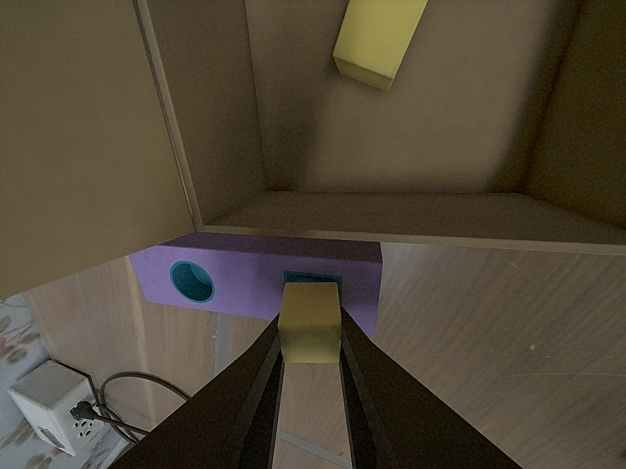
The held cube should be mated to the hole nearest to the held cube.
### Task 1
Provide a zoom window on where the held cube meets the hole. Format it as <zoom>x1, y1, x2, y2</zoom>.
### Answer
<zoom>230, 220, 380, 370</zoom>
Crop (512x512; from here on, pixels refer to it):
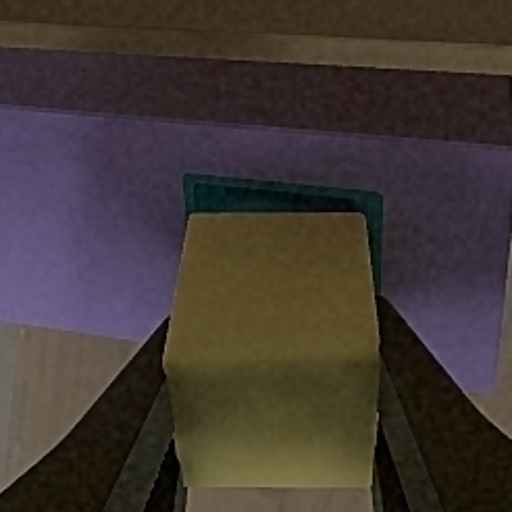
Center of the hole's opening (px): [282, 265]
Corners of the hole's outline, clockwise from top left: [192, 182], [371, 200], [368, 344], [205, 321]
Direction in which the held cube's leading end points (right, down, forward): [0.02, -0.49, 0.87]
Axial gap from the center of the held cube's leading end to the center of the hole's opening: 4.8 mm
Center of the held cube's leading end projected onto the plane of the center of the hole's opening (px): [285, 254]

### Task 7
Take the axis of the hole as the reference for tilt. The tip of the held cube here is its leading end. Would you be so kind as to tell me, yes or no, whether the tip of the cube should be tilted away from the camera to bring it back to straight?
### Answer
Yes

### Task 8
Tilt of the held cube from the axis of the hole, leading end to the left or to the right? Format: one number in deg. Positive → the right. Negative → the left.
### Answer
-13

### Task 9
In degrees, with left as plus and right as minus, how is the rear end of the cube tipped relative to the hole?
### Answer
-13°

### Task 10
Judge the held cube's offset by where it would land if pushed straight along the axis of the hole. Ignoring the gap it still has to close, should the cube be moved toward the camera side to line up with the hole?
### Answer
No

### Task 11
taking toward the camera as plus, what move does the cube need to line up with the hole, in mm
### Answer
-2.3 mm

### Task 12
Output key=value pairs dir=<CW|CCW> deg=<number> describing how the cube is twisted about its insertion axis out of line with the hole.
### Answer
dir=CW deg=2

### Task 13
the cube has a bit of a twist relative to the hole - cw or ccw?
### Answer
cw
